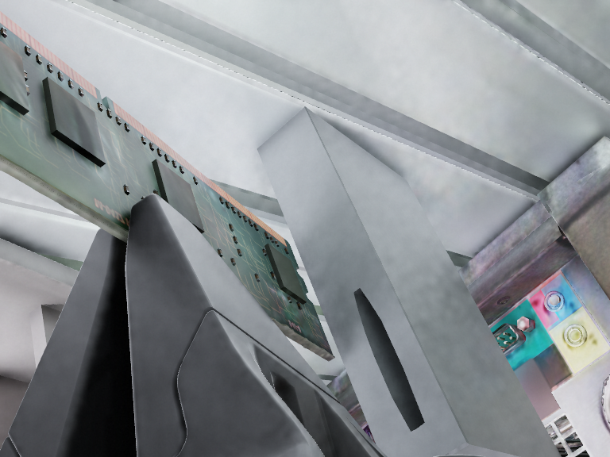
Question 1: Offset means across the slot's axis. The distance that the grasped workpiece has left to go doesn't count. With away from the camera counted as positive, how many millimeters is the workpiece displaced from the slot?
21 mm

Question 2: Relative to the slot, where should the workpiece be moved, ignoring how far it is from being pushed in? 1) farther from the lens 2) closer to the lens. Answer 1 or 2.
2

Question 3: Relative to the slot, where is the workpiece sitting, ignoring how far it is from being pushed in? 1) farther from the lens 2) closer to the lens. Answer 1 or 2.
1

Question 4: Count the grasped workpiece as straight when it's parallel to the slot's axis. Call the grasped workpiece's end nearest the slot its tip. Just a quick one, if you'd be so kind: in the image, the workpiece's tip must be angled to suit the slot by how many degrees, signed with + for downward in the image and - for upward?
-6.9°

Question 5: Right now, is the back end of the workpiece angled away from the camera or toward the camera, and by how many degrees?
Toward the camera, 6.6 degrees

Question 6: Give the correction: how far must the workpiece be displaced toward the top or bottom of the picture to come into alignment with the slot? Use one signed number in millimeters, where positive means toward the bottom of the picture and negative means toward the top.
+5 mm

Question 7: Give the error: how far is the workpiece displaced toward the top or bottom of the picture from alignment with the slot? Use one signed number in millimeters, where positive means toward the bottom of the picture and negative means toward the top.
-5 mm
